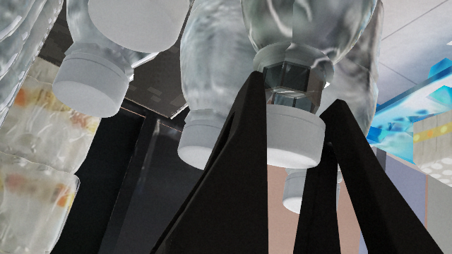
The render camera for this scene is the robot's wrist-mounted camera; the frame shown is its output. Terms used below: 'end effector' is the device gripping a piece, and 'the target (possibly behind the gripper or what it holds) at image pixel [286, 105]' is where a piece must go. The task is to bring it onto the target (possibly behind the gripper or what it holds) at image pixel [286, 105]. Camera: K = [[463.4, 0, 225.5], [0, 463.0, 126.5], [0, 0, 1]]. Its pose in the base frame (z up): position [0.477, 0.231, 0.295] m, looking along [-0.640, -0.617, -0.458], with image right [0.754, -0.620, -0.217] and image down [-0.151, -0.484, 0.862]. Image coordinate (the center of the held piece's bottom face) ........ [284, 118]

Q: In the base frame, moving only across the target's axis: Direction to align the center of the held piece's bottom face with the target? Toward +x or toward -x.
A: -x

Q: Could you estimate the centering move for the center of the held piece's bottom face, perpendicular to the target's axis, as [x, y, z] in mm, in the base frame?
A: [-1.1, -1.2, 0.0]

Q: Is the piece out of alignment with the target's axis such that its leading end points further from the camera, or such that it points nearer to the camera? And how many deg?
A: Nearer, 12°

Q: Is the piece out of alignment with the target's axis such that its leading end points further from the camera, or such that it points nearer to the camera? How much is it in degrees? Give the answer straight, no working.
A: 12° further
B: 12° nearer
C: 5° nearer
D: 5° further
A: B

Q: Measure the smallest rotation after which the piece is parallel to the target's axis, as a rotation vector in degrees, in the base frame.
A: [-10, 7, 0]

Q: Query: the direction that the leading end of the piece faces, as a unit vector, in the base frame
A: [0.13, 0.17, -0.98]
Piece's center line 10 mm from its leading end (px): [279, 146]
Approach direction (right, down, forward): [0.22, -0.86, 0.46]
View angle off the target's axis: 59°
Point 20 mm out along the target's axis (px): [277, 155]
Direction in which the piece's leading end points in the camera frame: [0.20, -0.94, 0.26]
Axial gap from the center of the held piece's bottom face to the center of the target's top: 6.6 mm
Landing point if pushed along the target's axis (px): [287, 102]
